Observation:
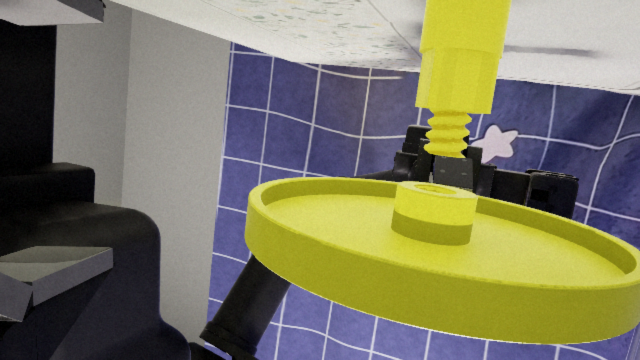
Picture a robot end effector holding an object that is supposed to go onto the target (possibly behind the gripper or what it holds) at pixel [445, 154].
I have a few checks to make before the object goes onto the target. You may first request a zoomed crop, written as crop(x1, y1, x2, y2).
crop(350, 120, 500, 270)
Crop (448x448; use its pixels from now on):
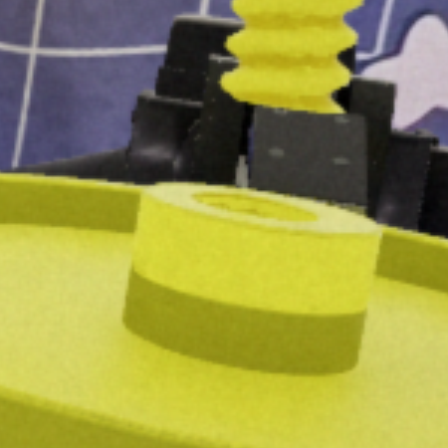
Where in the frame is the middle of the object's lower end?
[260, 206]
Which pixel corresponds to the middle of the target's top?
[285, 104]
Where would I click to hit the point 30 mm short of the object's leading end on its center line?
[232, 370]
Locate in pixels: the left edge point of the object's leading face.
[143, 187]
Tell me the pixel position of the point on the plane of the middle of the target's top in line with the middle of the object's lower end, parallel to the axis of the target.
[276, 106]
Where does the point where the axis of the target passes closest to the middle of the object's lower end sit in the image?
[270, 201]
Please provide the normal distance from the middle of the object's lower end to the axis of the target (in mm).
9 mm
